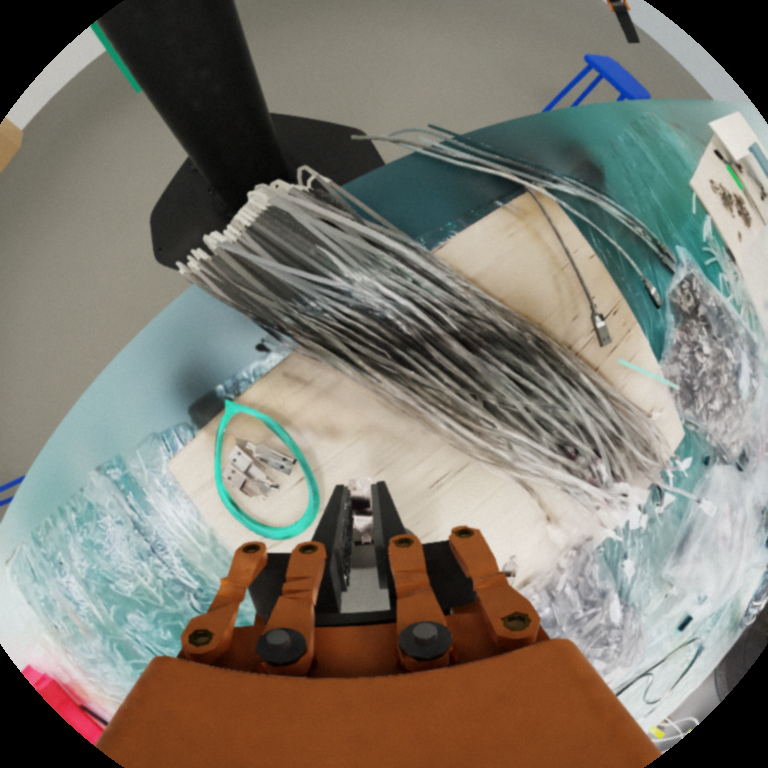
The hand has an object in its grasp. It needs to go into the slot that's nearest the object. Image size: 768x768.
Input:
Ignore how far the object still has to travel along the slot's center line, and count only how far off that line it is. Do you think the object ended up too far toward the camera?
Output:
Yes
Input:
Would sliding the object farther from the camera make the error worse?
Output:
No
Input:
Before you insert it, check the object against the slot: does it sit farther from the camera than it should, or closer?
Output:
Closer
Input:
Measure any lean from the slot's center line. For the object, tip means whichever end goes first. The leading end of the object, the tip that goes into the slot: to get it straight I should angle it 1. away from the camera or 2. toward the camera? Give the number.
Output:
1
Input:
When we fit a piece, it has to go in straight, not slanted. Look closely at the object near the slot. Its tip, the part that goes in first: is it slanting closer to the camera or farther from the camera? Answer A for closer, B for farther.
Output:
A
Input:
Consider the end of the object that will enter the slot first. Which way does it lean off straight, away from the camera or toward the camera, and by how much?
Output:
Toward the camera, 14°
